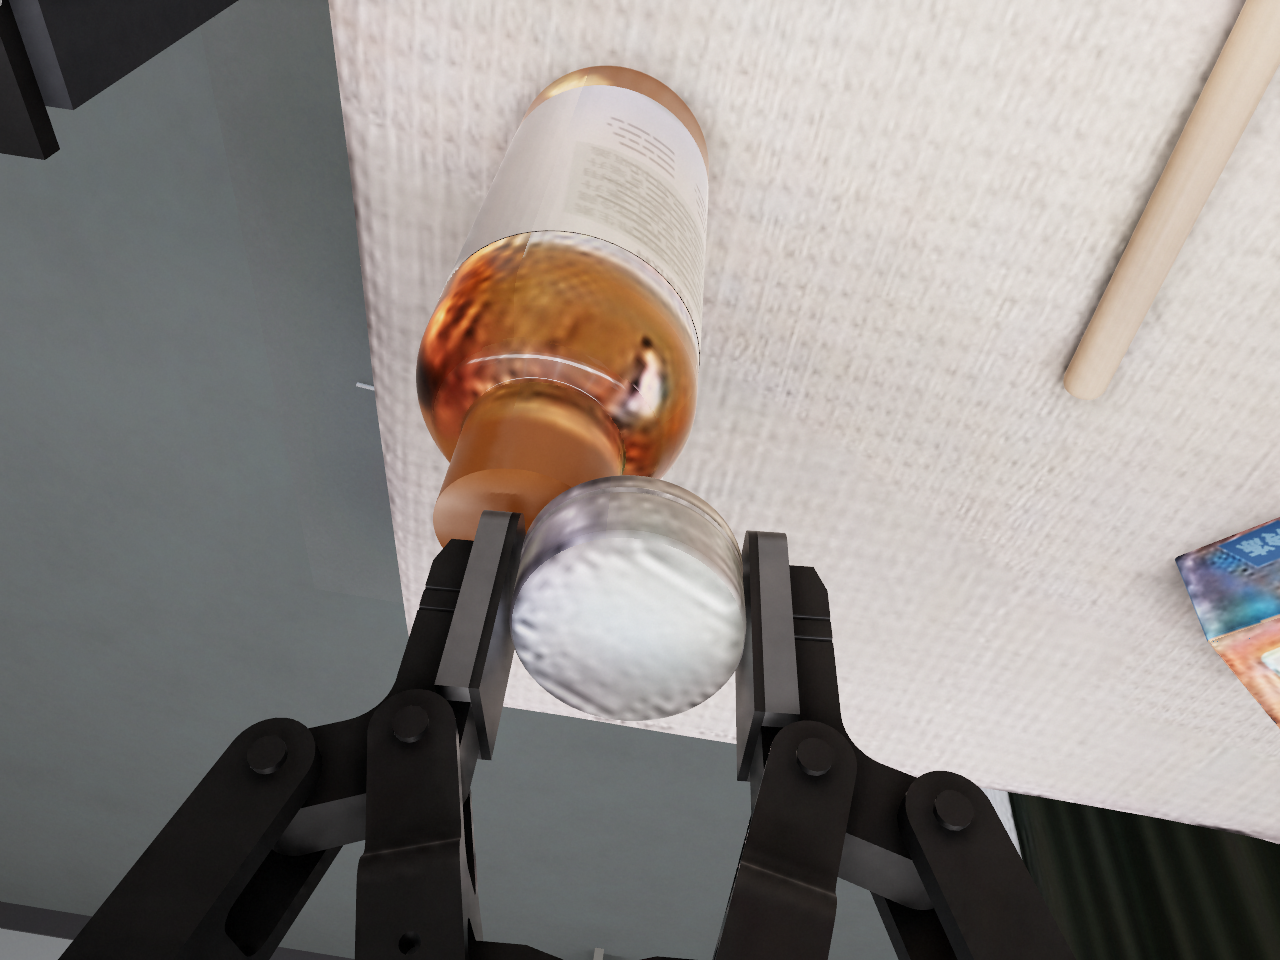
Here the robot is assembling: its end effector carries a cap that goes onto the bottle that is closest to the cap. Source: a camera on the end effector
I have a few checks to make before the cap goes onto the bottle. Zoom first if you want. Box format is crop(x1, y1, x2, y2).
crop(280, 170, 990, 880)
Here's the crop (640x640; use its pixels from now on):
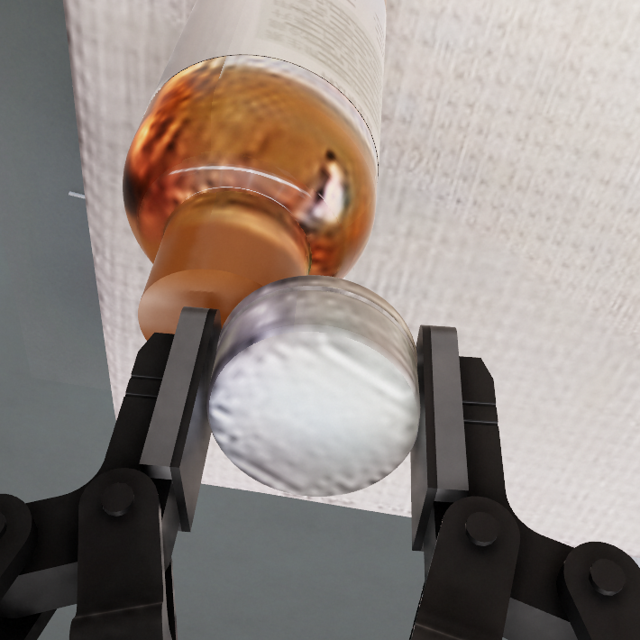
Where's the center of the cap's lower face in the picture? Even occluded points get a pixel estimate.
x=316, y=361
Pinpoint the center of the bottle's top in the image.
x=218, y=329
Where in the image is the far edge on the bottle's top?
x=210, y=380
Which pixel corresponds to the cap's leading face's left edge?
x=218, y=340
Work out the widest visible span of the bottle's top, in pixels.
165
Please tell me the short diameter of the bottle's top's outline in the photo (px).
109
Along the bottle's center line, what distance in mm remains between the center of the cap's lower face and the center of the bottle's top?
5.1 mm
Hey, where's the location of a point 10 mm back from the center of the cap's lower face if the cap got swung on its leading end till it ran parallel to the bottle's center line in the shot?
x=310, y=400
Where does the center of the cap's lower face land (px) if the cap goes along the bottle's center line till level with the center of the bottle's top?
x=319, y=343
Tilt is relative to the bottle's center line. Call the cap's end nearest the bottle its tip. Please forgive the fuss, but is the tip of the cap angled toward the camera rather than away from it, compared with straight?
No
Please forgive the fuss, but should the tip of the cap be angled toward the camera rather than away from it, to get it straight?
Yes
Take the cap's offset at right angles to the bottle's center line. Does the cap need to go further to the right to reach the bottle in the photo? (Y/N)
N
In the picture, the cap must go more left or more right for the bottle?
More left
